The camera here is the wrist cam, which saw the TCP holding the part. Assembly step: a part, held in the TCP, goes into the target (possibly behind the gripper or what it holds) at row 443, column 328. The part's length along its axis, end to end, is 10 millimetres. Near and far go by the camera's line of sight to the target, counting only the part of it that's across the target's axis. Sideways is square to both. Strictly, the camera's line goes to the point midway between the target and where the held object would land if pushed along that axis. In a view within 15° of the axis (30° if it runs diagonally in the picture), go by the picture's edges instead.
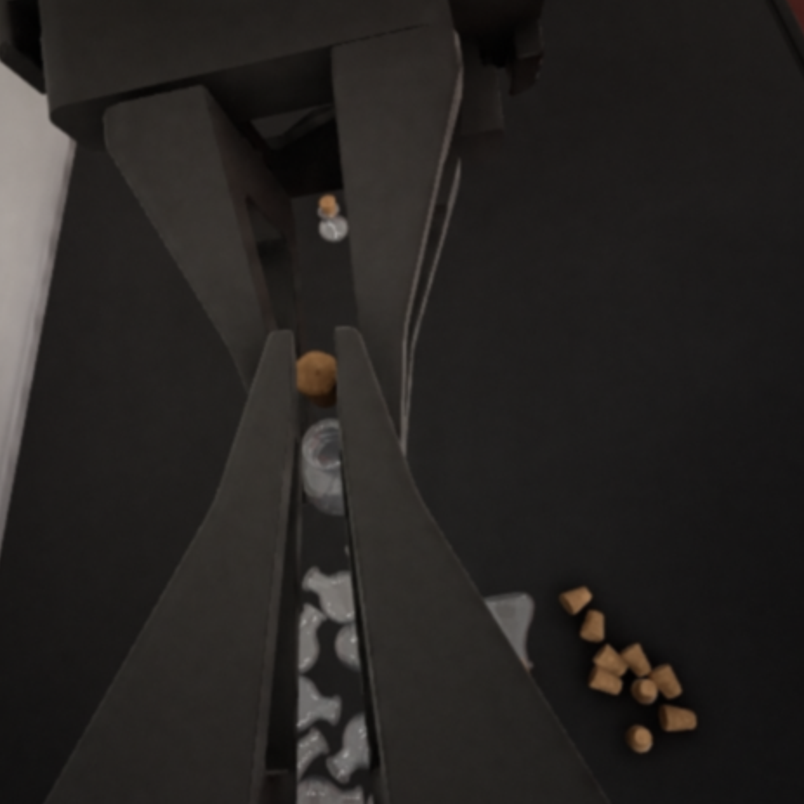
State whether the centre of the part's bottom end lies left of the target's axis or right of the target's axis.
right
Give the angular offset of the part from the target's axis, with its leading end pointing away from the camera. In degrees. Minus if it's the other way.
+7
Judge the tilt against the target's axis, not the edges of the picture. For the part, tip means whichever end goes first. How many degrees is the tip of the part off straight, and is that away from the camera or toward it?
7°, away from the camera
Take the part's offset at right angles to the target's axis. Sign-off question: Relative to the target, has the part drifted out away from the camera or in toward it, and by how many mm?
Out away from the camera, 2 mm
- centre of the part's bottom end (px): (326, 394)
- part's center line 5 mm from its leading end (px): (320, 384)
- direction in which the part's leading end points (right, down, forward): [0.23, 0.32, 0.92]
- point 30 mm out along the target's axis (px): (286, 359)
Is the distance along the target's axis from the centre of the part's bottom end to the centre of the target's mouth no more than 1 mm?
no
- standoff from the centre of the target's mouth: 13 mm
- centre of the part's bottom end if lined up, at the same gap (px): (313, 412)
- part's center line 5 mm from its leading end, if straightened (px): (320, 380)
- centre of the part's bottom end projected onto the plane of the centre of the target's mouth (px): (341, 426)
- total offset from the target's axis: 4 mm
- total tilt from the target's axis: 8°
